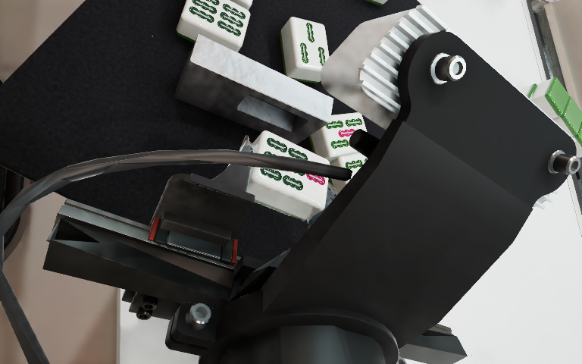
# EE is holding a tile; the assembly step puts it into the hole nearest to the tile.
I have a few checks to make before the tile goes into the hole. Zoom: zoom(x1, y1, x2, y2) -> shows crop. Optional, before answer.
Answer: zoom(160, 0, 450, 290)
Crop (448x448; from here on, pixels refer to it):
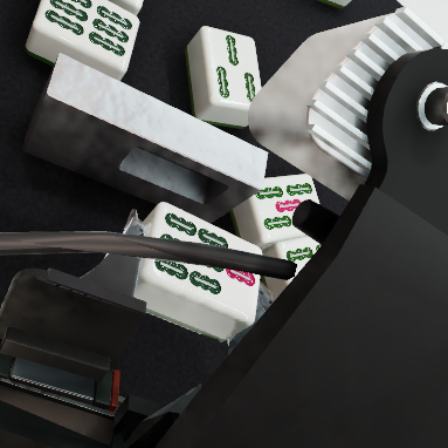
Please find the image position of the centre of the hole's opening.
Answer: (173, 177)
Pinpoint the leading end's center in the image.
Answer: (200, 237)
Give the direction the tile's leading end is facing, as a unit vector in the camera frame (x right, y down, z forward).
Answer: [0.15, -0.84, 0.52]
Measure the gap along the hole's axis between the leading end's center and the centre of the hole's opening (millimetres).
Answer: 37.0 mm
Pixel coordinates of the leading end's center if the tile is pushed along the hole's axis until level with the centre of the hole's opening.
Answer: (216, 153)
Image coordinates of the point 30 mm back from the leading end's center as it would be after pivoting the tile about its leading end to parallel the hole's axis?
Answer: (186, 312)
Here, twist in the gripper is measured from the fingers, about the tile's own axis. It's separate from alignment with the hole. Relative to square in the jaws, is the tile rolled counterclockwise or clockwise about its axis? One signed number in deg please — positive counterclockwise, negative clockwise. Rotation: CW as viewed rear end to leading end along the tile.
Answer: 0.5
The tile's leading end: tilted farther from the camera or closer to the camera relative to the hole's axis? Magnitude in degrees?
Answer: farther, 11.6°
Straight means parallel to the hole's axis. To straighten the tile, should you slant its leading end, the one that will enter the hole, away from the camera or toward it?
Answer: toward
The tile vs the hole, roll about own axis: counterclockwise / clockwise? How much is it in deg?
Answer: counterclockwise, 0.4°
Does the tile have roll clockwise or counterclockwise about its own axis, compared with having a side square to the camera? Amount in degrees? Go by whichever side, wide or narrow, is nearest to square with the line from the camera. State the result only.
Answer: clockwise, 23.2°
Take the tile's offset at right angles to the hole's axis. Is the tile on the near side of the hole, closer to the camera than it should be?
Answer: Yes
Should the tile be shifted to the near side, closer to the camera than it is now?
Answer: No
